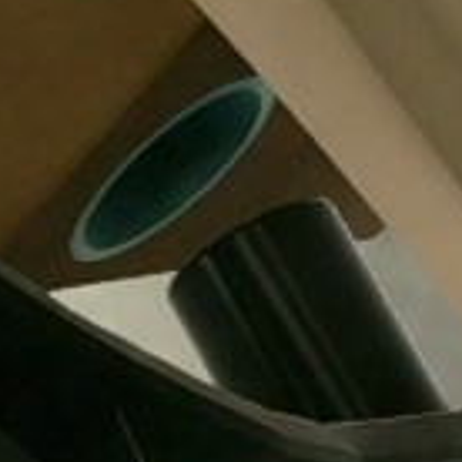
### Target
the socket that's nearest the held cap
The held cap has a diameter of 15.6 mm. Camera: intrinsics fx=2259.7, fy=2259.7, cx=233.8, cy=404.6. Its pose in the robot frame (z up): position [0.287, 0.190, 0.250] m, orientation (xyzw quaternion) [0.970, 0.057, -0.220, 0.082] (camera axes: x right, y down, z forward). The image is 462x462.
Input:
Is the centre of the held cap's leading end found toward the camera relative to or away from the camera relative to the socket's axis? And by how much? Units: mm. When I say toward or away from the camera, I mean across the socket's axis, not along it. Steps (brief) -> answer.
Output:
Leading end at (247, 247), socket at (173, 170)
Gap along the axis ≈ 10.0 mm
Pushed straight in, it lands at (169, 159)
Its miss has a component of 11.8 px toward the camera
Scale that way ≈ 3.58 px/mm
Offset = 11.8 / 3.58 = 3.3 mm
So: toward, 3.3 mm
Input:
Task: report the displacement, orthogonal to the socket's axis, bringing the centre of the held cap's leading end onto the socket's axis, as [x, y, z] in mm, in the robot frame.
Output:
[-1.0, -1.2, -2.9]
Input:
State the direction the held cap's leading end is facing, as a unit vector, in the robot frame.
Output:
[-0.64, 0.76, -0.09]
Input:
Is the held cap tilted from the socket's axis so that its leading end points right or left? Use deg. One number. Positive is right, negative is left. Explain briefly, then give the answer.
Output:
Leading end at (247, 247)
10 mm back along its center line: (306, 352)
If it were straight, that would be at (326, 337)
The difference has a component of 24.6 px left
At about 12.41 px/mm, that's 24.6 / 12.41 = 2.0 mm
Its back end leans asin(2.0 / 10) = 12° that way, so its leading end points right
So: 12
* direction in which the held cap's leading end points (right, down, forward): [-0.48, -0.86, 0.20]
